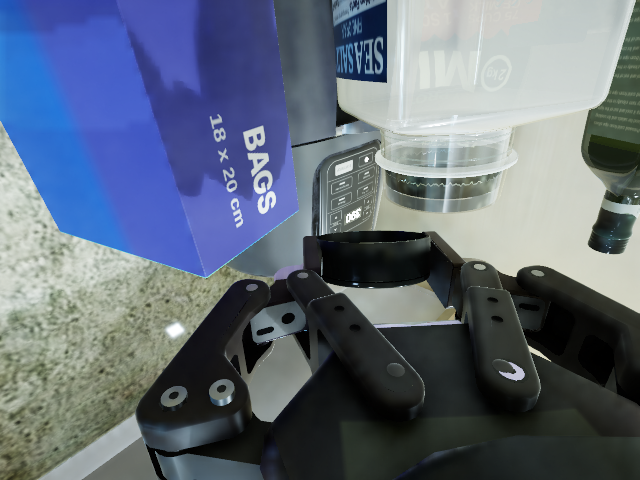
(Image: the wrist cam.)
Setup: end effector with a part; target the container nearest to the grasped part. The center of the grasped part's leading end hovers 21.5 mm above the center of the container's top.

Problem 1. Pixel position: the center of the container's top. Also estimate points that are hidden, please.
(439, 191)

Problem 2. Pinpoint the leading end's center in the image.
(371, 235)

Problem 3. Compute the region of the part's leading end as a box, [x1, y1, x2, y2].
[315, 230, 430, 243]

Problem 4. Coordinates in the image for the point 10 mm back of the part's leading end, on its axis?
(371, 256)

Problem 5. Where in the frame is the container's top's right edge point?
(499, 191)

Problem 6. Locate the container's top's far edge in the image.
(435, 173)

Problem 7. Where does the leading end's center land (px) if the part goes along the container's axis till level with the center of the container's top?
(370, 194)

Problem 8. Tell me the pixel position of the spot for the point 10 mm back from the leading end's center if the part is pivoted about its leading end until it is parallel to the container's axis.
(371, 253)

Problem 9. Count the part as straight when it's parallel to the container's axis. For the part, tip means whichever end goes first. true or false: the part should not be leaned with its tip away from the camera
true

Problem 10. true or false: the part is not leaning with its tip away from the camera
false

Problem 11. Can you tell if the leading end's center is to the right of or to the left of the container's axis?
Left

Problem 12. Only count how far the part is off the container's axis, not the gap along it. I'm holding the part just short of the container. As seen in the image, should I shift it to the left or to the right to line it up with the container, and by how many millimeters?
To the right, 29.9 mm

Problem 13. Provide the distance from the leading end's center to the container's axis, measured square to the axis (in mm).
30.1
